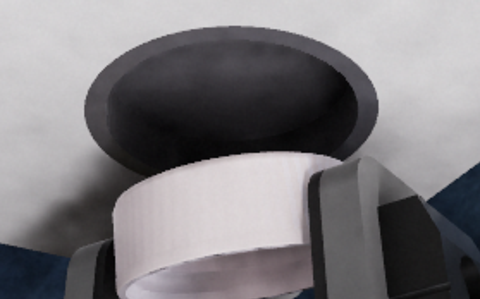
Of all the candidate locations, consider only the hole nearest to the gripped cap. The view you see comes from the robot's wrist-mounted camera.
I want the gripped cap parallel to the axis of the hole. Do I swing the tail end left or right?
Left
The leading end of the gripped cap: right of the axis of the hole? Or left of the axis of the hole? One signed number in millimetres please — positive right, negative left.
+0.1
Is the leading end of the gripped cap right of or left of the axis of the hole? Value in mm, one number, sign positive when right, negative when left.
+0.1
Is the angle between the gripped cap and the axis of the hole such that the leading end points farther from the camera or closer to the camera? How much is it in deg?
Closer, 13 degrees
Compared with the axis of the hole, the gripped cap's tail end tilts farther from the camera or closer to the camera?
Farther
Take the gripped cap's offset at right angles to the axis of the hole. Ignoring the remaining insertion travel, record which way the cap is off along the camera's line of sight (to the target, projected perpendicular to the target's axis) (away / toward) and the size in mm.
Away, 7.0 mm
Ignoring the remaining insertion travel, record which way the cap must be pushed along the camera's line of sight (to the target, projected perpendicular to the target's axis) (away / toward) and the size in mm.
Toward, 7.0 mm
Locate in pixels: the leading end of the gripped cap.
(233, 190)
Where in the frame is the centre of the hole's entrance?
(231, 117)
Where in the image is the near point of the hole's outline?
(230, 39)
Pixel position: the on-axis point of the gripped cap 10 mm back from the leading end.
(245, 267)
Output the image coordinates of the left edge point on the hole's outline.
(105, 119)
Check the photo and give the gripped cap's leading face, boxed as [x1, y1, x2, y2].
[112, 147, 352, 225]
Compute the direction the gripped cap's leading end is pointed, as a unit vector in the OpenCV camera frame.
[-0.14, -0.87, 0.48]
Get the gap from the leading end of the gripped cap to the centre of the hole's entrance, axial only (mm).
6.6 mm
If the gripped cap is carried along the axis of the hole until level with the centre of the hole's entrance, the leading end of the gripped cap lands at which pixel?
(232, 146)
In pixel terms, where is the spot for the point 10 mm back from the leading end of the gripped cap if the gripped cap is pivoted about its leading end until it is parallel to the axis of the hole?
(235, 261)
